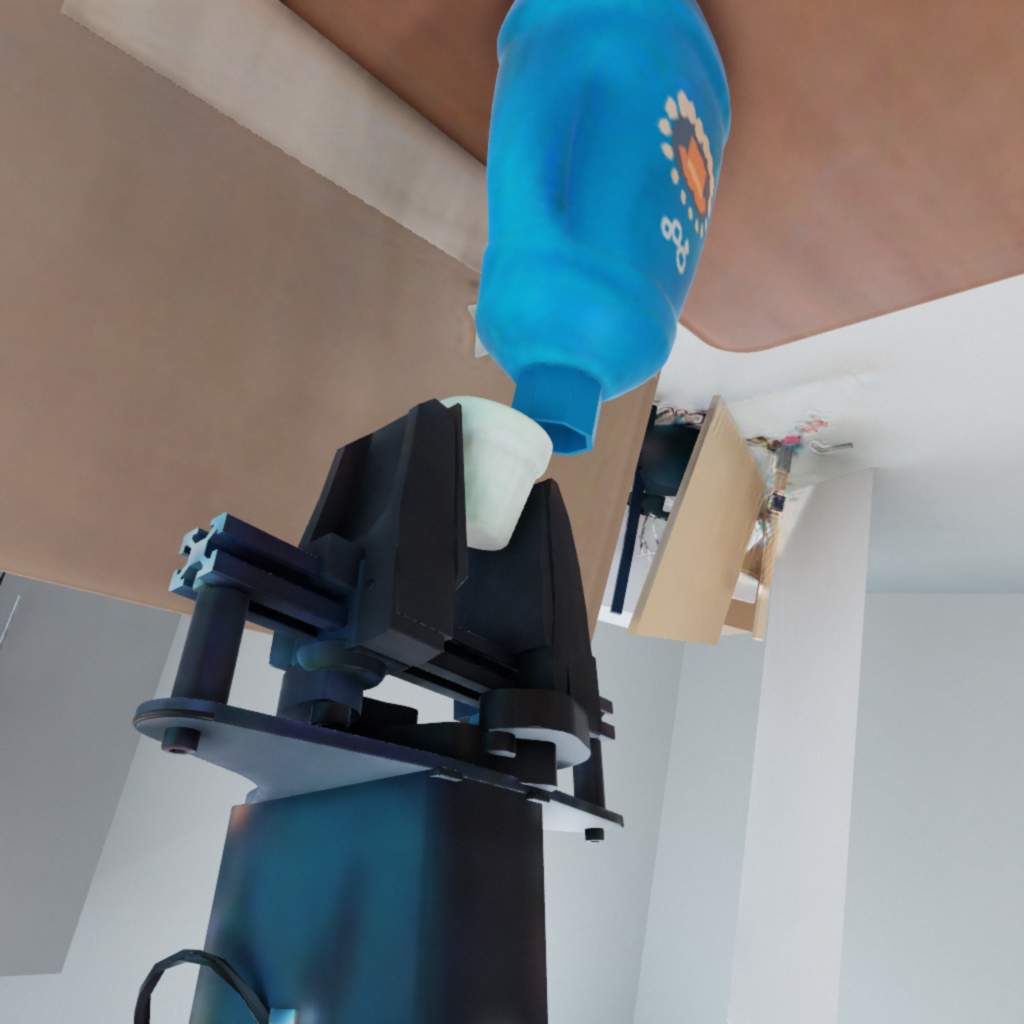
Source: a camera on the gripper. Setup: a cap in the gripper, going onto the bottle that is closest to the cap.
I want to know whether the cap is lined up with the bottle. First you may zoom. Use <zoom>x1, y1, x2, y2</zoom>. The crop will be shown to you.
<zoom>290, 210, 620, 540</zoom>
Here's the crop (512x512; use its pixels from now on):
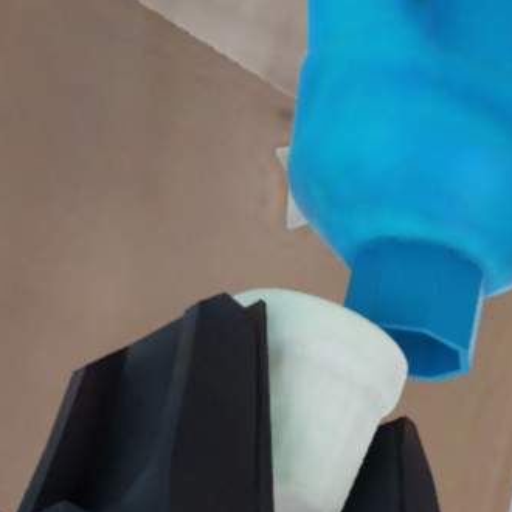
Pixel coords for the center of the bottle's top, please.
(404, 353)
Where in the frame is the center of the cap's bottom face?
(317, 337)
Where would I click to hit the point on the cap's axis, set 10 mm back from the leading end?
(293, 404)
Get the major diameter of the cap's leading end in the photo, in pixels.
194
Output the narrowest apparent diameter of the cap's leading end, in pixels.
77
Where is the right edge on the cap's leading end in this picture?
(409, 367)
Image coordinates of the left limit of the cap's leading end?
(226, 307)
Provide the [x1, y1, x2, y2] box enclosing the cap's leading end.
[226, 284, 409, 383]
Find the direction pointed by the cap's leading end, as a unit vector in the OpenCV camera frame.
[0.31, -0.90, 0.30]
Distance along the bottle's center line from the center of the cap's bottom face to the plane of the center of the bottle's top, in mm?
5.7 mm
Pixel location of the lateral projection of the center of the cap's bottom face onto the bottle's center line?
(397, 389)
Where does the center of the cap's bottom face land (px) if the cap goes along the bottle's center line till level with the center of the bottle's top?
(326, 299)
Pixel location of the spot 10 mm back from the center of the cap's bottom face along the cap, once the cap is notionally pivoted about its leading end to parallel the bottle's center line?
(301, 406)
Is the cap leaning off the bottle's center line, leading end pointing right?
yes
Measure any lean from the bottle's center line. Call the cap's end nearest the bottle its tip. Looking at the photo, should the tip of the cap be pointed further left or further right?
It should be pointed further left.
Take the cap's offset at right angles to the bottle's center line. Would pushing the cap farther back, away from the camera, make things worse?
No
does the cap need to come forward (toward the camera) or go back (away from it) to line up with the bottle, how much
back, 12.7 mm
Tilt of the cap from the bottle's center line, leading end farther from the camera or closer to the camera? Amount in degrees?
2 degrees farther
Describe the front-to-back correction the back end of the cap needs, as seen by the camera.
Leaning away from the camera
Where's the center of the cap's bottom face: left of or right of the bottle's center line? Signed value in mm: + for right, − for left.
-12.4
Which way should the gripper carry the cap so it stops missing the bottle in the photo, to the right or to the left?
It should carry it to the right.
